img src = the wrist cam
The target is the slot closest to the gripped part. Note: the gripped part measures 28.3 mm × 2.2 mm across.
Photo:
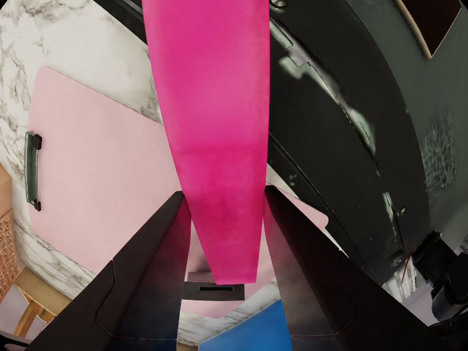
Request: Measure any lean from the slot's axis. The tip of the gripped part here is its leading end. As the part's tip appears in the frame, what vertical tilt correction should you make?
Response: Tip tilted up

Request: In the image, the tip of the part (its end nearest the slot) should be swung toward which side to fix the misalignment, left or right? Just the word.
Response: left

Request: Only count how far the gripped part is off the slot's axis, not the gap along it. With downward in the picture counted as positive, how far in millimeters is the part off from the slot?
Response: -4.5 mm

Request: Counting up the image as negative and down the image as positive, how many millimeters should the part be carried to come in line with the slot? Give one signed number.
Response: +4.5 mm
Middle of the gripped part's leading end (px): x=236, y=283
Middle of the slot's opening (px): x=214, y=288
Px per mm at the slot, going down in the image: 1.2
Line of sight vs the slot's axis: 3°
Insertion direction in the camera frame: [-0.03, 0.55, 0.84]
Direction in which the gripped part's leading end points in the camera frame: [0.05, 0.77, 0.64]
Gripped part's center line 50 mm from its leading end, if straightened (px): x=240, y=279
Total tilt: 18°
